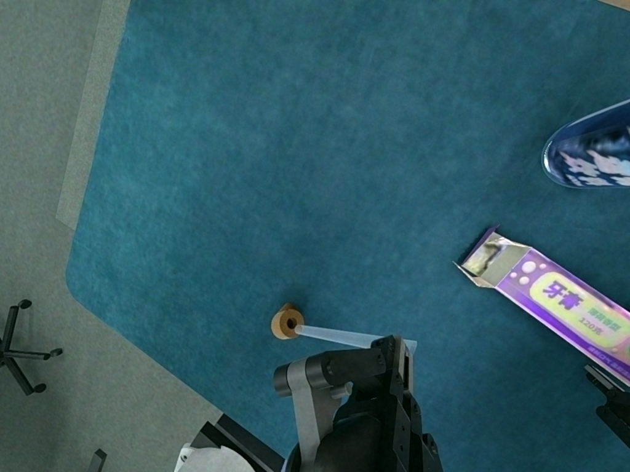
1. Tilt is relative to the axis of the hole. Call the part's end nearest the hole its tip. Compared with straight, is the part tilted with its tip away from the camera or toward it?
It's tilted with its tip away from the camera.

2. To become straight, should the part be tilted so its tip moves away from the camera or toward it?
It should be tilted so its tip moves toward the camera.

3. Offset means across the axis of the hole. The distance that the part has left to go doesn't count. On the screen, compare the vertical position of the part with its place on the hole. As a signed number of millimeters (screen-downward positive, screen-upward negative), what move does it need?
-8.8 mm

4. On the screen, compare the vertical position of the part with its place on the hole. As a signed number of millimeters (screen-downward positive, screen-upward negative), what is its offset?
+8.8 mm

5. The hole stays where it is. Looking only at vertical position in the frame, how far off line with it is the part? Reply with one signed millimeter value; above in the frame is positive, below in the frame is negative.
-8.8 mm

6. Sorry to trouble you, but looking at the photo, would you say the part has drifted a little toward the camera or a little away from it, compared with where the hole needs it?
away

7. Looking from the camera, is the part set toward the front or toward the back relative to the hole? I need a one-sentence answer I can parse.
It is set toward the back.

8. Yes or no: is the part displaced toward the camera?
No

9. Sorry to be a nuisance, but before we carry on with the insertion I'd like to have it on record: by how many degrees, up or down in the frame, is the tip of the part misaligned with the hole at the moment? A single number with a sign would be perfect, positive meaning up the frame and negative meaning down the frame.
+8°
